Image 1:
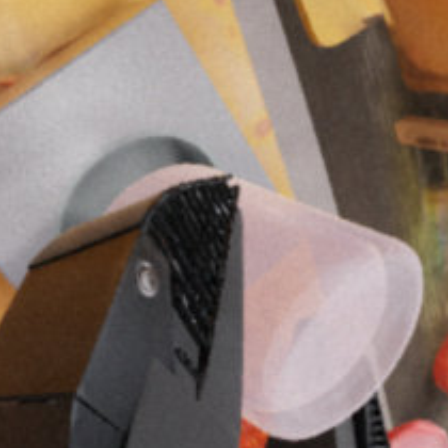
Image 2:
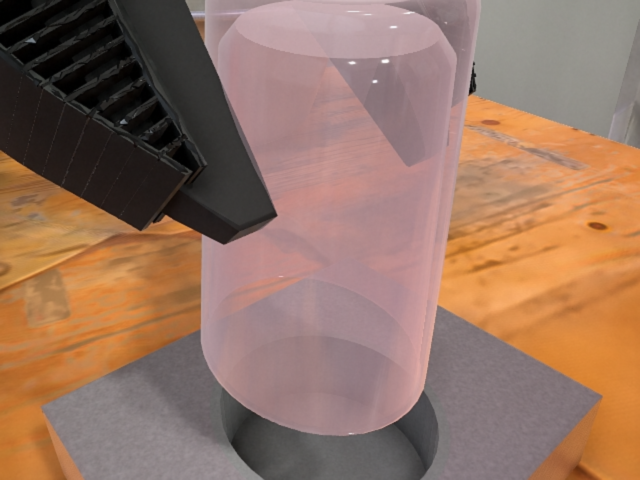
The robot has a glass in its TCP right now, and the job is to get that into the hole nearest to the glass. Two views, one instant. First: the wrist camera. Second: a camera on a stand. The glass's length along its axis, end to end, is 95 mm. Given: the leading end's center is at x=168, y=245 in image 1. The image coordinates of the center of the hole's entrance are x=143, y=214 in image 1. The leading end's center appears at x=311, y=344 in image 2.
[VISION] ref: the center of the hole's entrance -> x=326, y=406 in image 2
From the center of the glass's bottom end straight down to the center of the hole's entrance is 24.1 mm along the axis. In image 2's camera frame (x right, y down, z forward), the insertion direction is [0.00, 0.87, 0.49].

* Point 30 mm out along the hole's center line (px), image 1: x=175, y=239
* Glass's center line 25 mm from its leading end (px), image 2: x=316, y=270
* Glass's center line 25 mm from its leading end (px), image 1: x=204, y=266
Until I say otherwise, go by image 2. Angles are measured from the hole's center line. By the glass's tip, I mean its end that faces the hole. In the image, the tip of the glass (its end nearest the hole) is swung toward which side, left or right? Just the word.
left
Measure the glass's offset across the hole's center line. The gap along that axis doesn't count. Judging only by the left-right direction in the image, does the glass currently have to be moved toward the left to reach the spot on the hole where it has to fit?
No
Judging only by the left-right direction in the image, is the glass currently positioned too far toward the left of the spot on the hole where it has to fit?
Yes
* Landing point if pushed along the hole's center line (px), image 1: x=143, y=224
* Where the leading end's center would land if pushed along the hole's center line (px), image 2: x=312, y=407
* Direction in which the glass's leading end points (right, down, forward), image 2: [-0.06, 0.84, 0.54]
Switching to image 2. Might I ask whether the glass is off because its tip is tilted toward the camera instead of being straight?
No
